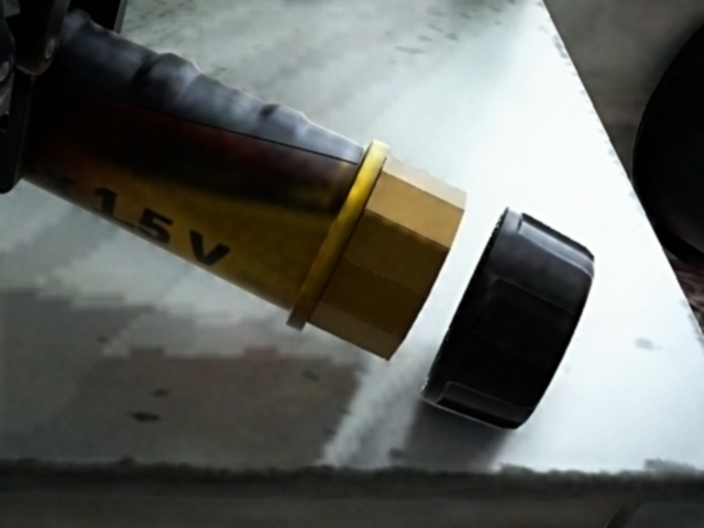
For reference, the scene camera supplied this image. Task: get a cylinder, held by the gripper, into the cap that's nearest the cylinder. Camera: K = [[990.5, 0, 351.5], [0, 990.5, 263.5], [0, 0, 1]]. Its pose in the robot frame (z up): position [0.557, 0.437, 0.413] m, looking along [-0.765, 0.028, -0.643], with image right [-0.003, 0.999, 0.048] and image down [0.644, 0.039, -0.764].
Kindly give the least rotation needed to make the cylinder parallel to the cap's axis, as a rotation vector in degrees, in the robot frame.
[6, -3, -5]
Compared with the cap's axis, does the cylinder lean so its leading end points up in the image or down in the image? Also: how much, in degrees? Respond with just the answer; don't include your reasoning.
1.2 degrees down
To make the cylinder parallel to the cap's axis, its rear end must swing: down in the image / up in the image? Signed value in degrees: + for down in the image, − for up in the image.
1.2
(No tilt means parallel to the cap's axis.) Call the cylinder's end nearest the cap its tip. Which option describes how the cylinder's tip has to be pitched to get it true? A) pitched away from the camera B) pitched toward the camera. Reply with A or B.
B
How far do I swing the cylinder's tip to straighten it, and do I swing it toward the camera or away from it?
8.2°, toward the camera
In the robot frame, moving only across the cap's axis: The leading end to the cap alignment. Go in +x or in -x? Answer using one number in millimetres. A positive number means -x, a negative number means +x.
0.3
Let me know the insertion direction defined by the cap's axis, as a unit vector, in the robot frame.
[0.34, 0.92, -0.21]
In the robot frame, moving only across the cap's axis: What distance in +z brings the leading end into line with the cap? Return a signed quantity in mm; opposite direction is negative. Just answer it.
-2.1
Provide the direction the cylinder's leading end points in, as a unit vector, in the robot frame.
[0.24, 0.92, -0.31]
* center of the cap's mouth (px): [462, 301]
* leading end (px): [424, 277]
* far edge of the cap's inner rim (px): [461, 300]
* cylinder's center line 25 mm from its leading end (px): [332, 233]
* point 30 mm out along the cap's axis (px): [352, 251]
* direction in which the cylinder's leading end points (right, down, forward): [0.90, 0.43, 0.05]
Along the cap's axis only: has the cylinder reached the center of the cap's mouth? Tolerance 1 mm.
no
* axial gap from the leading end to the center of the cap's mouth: 10.9 mm
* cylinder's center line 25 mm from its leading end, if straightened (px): [332, 236]
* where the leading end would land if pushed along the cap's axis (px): [465, 295]
